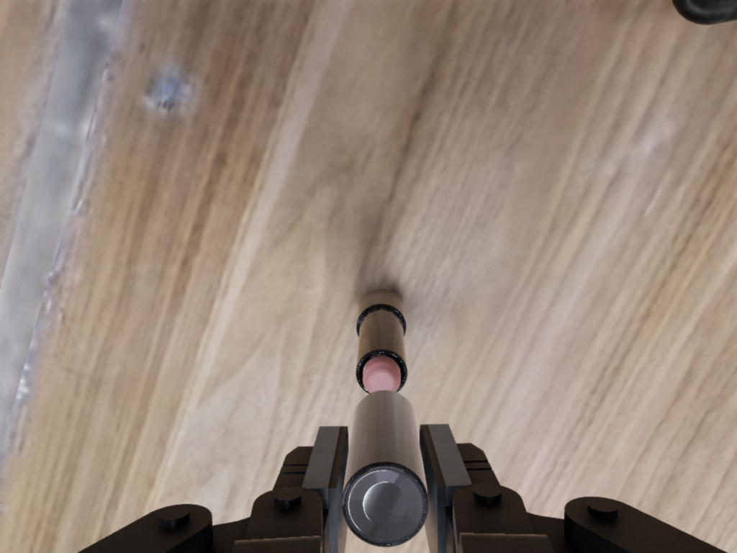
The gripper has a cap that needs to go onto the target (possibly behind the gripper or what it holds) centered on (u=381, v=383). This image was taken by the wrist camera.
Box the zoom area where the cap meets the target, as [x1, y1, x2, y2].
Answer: [280, 340, 470, 530]
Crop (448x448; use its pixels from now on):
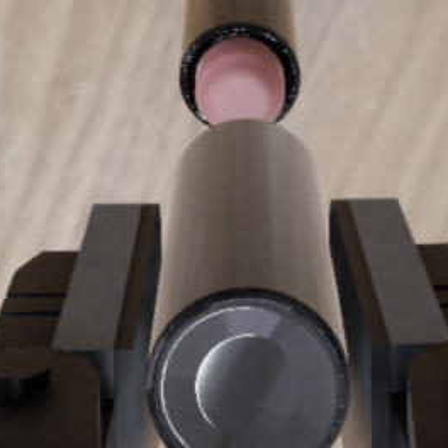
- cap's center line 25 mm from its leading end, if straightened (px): (248,303)
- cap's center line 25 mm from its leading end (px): (247,263)
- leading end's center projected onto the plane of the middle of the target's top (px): (246,172)

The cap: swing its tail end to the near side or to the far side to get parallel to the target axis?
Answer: far side

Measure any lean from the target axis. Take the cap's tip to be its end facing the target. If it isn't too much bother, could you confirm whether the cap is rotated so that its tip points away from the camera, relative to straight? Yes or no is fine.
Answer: Yes
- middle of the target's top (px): (239,102)
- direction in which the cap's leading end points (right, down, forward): [0.02, -0.08, 1.00]
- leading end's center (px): (246,191)

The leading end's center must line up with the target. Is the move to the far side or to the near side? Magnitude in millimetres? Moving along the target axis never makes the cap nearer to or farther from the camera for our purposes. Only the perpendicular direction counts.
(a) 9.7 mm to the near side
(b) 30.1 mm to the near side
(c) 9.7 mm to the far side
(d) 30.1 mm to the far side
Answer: a

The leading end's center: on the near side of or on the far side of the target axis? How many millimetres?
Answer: 9.7 mm to the far side
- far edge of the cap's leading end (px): (247,263)
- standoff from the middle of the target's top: 5.1 mm
